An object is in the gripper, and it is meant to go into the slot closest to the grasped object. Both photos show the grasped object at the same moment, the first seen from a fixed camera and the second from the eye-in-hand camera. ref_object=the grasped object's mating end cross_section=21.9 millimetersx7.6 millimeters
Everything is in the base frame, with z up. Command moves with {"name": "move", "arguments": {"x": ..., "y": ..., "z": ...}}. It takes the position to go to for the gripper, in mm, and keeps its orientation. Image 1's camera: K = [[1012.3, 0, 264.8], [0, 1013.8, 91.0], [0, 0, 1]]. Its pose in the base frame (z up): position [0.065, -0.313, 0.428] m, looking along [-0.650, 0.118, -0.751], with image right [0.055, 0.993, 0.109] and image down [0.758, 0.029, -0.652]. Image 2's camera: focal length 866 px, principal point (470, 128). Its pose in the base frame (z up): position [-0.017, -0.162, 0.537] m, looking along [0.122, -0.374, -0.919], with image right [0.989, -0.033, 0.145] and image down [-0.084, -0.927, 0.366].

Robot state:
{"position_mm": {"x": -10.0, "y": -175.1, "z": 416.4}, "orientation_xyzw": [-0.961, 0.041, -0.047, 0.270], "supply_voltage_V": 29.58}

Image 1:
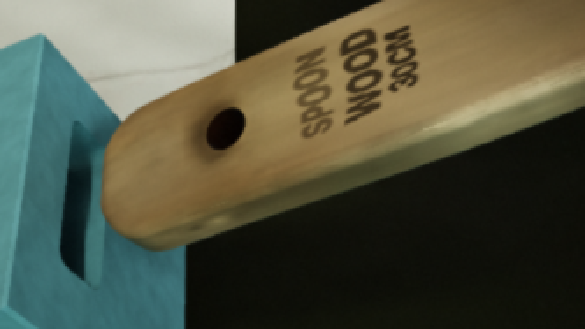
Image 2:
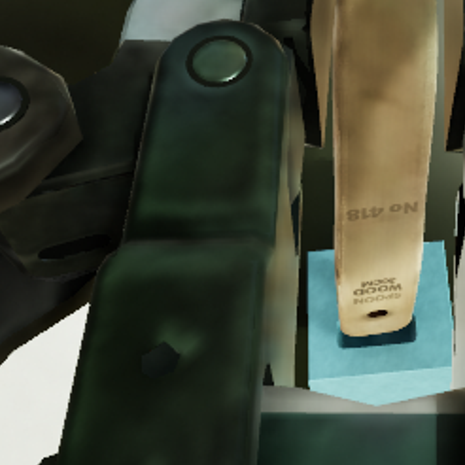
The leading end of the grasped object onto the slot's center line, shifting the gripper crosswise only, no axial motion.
{"name": "move", "arguments": {"x": -9.6, "y": -175.2, "z": 416.6}}

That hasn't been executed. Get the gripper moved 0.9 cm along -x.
{"name": "move", "arguments": {"x": -19.0, "y": -175.1, "z": 416.4}}

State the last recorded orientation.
[-0.961, 0.041, -0.047, 0.270]
